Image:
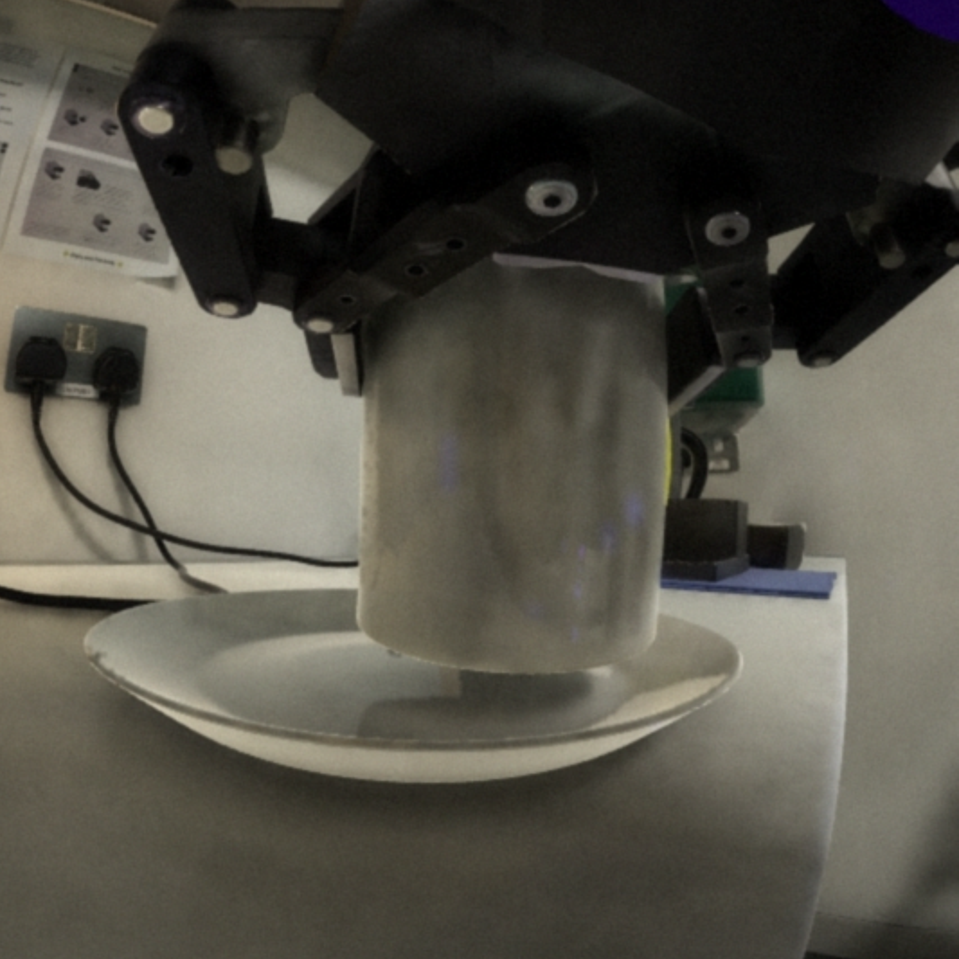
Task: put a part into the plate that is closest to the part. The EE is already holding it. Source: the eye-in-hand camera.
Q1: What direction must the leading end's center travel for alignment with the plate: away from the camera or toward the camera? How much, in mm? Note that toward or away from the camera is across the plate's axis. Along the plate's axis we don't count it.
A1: Unclear from this view: somewhere between 4.0 mm away and 16.0 mm away. A closer look or another angle would help.

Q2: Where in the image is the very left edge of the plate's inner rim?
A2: (145, 606)

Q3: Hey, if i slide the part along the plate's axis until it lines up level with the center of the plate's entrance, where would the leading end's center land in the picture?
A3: (505, 637)

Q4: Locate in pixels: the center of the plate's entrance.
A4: (414, 625)

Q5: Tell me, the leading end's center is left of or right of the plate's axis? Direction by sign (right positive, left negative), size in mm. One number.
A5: 26.4

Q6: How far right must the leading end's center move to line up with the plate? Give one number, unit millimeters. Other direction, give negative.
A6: -26.4

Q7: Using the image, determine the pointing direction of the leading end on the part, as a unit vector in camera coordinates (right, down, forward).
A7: [-0.02, 1.00, 0.08]

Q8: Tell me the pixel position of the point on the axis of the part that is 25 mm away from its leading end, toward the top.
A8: (511, 533)

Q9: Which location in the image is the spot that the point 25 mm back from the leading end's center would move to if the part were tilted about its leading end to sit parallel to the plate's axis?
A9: (510, 532)

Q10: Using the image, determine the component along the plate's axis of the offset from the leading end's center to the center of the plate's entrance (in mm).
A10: 3.9 mm

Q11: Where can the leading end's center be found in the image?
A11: (506, 623)

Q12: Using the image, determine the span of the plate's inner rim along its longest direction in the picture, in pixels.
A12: 636 px

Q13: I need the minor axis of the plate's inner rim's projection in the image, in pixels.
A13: 147 px

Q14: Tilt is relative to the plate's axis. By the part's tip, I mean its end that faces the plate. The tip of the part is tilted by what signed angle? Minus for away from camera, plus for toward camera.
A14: -5°

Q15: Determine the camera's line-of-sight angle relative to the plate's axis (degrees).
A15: 80°

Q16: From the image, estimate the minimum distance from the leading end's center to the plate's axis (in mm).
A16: 29.5 mm
